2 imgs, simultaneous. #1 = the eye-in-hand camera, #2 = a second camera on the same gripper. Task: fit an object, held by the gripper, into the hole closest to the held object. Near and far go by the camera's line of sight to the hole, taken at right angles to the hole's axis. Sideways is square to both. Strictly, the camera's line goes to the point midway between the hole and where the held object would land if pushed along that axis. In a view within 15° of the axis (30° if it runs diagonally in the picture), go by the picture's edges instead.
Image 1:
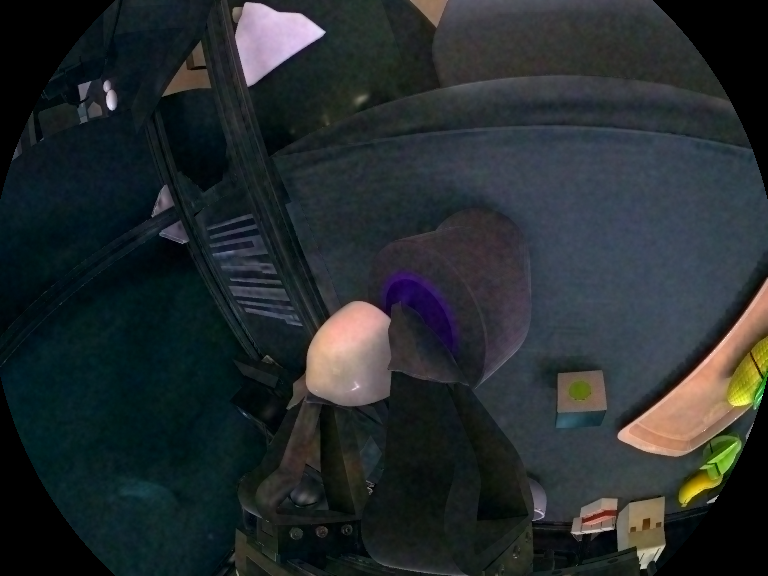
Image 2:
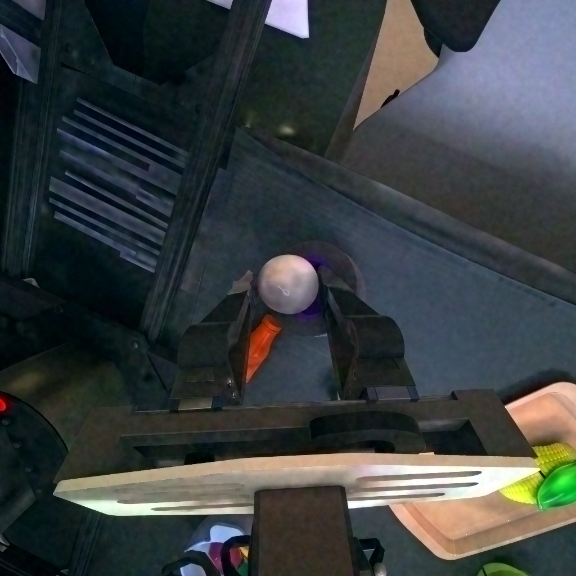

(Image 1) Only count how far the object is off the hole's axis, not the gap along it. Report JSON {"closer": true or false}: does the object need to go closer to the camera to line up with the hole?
{"closer": true}
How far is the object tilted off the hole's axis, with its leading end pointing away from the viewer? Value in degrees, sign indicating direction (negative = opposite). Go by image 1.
7
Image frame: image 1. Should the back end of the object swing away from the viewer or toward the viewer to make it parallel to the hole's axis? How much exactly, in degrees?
away, 7°
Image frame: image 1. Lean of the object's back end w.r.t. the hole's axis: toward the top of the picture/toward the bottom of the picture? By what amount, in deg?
down, 6°
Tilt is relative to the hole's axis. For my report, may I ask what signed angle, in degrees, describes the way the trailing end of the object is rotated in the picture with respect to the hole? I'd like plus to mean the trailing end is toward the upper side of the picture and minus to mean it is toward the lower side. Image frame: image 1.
-6°
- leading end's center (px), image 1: [375, 345]
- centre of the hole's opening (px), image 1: [415, 325]
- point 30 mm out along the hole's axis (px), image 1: [353, 355]
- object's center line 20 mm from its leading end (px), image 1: [335, 371]
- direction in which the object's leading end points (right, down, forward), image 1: [0.69, -0.34, 0.64]
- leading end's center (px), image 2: [290, 284]
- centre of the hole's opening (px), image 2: [307, 287]
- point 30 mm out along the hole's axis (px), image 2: [288, 280]
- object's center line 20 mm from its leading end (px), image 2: [280, 282]
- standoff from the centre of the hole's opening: 18.3 mm
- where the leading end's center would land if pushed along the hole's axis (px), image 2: [301, 288]
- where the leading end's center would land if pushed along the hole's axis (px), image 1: [410, 328]
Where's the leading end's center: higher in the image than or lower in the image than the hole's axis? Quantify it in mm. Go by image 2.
lower, 2.2 mm
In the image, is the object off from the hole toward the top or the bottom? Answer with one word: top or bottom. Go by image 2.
bottom
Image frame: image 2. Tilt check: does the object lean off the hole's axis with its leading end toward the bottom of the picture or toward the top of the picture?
up
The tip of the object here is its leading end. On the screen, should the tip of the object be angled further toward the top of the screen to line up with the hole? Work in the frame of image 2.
No
